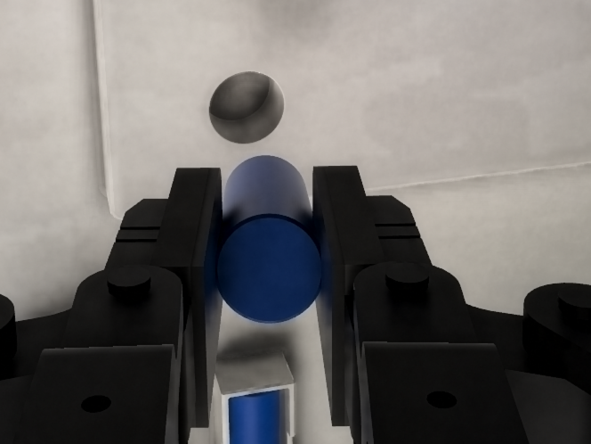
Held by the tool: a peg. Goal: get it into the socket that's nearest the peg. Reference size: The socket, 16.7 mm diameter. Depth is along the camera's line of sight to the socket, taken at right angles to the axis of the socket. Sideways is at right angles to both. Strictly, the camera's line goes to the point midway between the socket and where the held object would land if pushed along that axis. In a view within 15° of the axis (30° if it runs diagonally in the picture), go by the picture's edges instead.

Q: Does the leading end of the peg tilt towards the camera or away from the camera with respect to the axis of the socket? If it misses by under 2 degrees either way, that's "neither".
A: Away

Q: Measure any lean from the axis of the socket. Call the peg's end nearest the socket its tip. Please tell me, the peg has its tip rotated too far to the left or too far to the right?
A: Too far to the right.

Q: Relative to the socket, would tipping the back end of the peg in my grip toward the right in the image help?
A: Yes
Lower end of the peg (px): (265, 195)
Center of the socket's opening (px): (247, 107)
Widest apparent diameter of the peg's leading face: 83 px
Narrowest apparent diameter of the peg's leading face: 82 px
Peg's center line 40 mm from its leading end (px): (268, 252)
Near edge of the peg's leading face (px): (246, 159)
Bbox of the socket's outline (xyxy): [209, 71, 283, 142]
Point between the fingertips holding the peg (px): (268, 243)
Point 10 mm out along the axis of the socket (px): (257, 125)
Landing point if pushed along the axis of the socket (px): (229, 128)
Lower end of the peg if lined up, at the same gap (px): (285, 172)
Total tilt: 19.4 degrees
